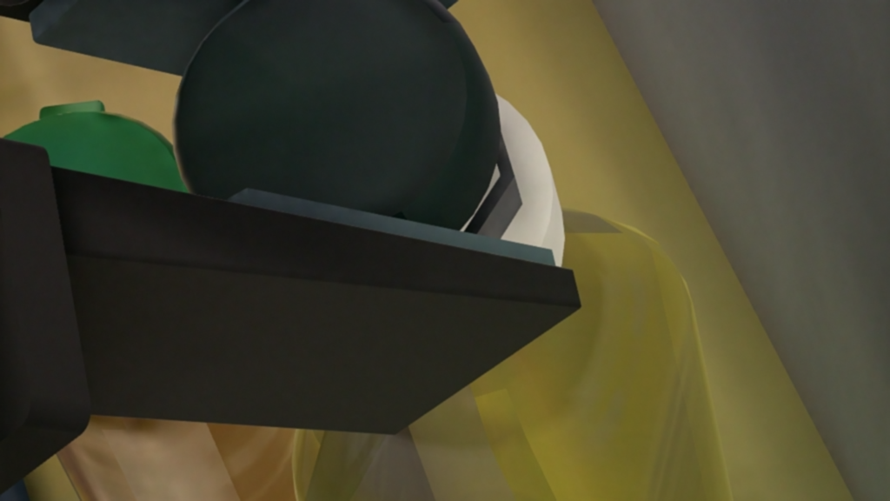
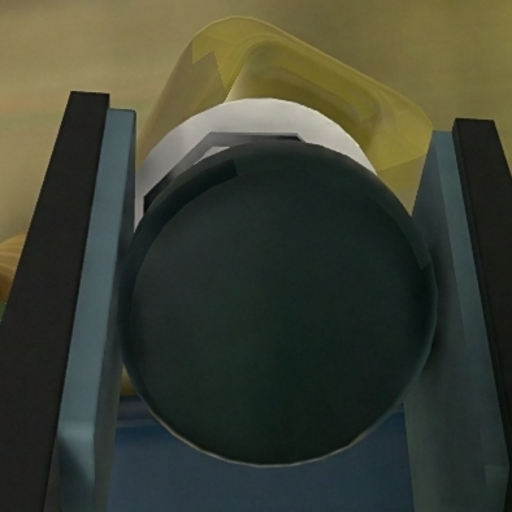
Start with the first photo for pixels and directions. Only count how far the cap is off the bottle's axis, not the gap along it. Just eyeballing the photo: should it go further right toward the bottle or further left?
It should go further right.
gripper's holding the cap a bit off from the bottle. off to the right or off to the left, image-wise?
to the left
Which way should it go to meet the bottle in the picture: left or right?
Right
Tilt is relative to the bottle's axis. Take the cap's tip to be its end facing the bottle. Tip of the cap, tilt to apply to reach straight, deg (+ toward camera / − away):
5°
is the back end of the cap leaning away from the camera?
no
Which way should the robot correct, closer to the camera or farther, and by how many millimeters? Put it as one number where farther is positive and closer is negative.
+2.8 mm
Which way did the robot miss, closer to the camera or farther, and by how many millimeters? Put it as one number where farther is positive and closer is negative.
-2.8 mm
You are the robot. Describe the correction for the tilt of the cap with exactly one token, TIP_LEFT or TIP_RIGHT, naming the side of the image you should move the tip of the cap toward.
TIP_LEFT
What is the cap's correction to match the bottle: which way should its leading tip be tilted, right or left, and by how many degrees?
Left, 5 degrees
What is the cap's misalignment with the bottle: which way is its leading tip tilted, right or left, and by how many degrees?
Right, 5 degrees
